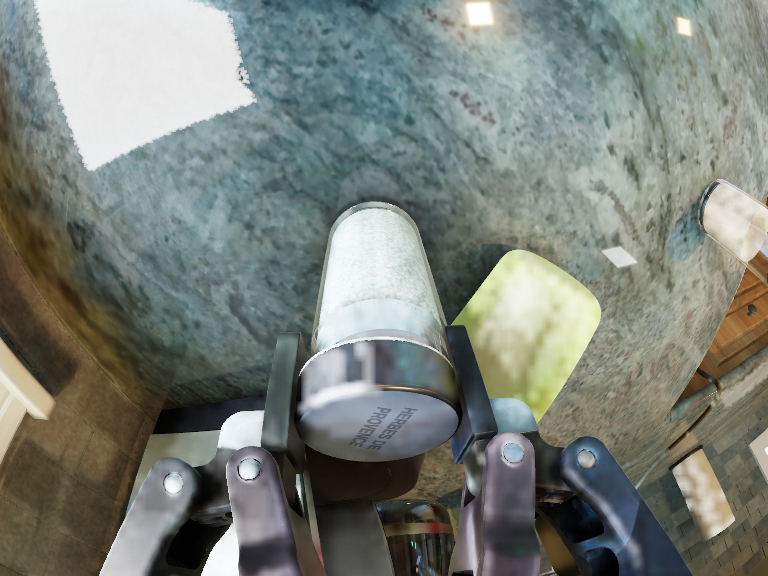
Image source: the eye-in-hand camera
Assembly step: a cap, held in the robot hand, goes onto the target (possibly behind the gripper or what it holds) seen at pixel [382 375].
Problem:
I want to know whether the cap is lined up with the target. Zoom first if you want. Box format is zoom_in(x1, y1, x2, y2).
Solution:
zoom_in(240, 240, 490, 490)
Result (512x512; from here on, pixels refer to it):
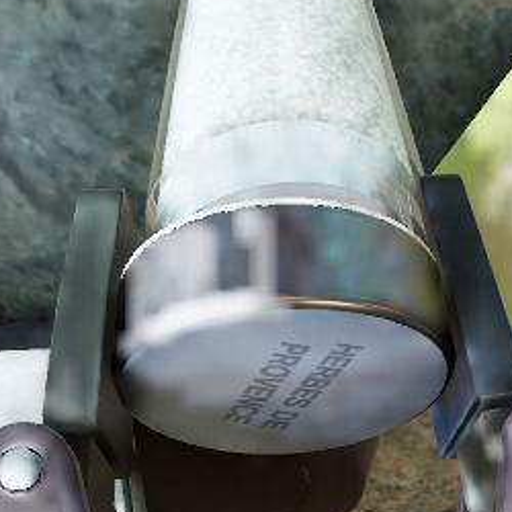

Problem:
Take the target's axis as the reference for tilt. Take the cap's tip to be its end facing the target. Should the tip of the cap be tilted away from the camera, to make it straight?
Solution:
Yes

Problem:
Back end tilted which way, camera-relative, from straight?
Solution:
Away from the camera.

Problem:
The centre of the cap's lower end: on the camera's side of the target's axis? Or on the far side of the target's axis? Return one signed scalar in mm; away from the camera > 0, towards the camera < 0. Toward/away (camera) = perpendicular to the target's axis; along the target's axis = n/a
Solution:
0.2

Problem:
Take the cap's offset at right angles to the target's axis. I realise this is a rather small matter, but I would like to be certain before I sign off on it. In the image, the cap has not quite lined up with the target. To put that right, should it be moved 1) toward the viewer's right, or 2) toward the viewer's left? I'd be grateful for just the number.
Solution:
1

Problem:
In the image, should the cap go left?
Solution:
No

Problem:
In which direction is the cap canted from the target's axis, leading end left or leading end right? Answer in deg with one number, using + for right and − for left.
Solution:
0
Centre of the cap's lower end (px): [279, 303]
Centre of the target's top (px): [292, 278]
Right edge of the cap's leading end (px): [439, 291]
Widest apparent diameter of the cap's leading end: 320 px
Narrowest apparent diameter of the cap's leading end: 180 px
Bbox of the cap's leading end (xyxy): [119, 195, 439, 376]
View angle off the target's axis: 51°
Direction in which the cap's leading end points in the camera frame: [-0.05, -0.63, 0.77]
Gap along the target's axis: 4.3 mm
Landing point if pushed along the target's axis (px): [278, 279]
